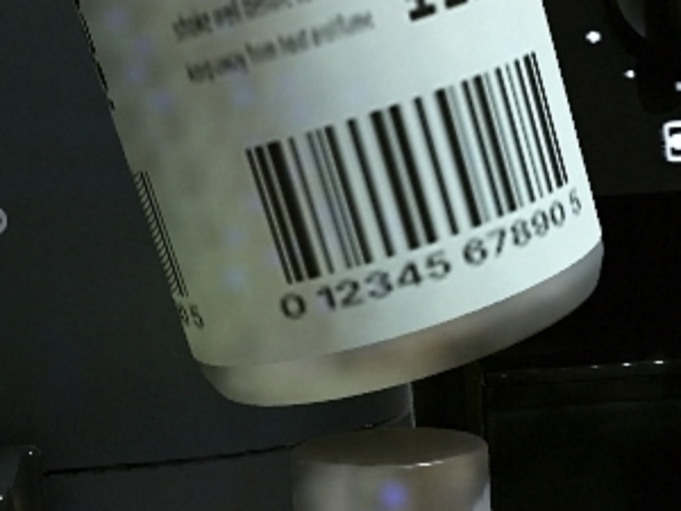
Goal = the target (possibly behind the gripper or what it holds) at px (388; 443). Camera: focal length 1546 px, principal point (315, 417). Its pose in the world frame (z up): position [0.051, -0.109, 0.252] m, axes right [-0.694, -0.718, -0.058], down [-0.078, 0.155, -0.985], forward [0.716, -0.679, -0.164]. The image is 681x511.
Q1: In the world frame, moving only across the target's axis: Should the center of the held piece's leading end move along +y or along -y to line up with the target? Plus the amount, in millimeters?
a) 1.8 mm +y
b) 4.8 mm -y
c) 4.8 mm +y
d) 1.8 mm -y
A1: d
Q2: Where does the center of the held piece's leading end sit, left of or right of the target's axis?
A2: right
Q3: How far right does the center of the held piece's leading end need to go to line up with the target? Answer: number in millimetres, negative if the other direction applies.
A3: -3.0
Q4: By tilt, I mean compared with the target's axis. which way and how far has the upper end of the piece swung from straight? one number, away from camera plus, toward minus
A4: -7°
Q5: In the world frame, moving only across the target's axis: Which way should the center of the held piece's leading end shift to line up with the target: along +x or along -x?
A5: +x
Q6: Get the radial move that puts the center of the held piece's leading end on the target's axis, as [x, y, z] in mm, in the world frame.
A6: [5.9, -1.8, 0.0]
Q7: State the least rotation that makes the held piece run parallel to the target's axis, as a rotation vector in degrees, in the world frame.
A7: [14, -5, 0]
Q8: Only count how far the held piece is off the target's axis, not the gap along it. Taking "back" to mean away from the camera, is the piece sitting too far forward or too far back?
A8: too far forward
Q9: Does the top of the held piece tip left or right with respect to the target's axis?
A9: left
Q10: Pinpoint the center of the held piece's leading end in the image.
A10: (406, 332)
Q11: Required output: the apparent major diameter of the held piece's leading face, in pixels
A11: 402
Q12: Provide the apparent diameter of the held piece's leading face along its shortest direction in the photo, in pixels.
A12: 91
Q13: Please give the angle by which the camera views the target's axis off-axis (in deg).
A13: 79
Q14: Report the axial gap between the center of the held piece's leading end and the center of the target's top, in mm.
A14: 15.2
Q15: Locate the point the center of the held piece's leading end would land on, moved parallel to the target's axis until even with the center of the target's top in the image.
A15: (412, 450)
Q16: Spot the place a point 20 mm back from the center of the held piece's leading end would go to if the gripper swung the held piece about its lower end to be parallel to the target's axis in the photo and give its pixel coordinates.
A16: (398, 172)
